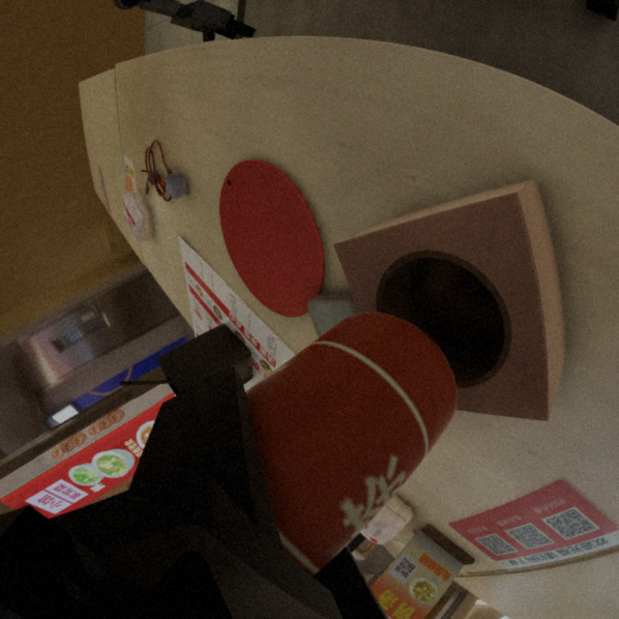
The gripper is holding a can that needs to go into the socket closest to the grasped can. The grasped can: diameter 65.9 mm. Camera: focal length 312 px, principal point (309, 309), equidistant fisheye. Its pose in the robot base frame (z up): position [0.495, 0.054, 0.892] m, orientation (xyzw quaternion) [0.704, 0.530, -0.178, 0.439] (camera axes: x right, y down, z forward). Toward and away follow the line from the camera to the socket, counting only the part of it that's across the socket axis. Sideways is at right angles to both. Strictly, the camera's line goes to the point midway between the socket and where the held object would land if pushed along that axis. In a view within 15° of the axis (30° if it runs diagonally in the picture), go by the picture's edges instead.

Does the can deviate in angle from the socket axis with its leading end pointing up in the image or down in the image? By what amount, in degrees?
up, 1 deg
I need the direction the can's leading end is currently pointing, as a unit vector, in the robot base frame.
[-0.05, 0.04, -1.00]
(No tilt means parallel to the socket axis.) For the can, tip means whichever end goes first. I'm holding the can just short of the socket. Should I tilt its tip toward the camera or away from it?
Away from the camera.
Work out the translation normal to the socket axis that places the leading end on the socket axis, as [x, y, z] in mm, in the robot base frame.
[-8.3, 9.0, 0.0]
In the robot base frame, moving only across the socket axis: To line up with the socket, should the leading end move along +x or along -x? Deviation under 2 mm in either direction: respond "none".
-x
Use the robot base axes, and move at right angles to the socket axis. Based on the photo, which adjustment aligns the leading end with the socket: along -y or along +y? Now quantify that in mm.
+y, 9.0 mm
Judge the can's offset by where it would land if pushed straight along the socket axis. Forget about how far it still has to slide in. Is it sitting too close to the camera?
No
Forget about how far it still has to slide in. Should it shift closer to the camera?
Yes
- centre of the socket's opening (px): (437, 325)
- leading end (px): (403, 364)
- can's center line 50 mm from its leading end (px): (326, 439)
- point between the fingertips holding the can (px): (257, 473)
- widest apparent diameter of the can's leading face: 115 px
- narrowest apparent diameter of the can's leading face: 72 px
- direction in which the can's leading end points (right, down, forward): [0.72, -0.48, 0.51]
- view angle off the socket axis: 40 deg
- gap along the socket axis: 22.6 mm
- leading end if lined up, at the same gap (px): (414, 349)
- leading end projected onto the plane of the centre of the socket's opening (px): (426, 340)
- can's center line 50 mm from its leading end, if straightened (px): (327, 436)
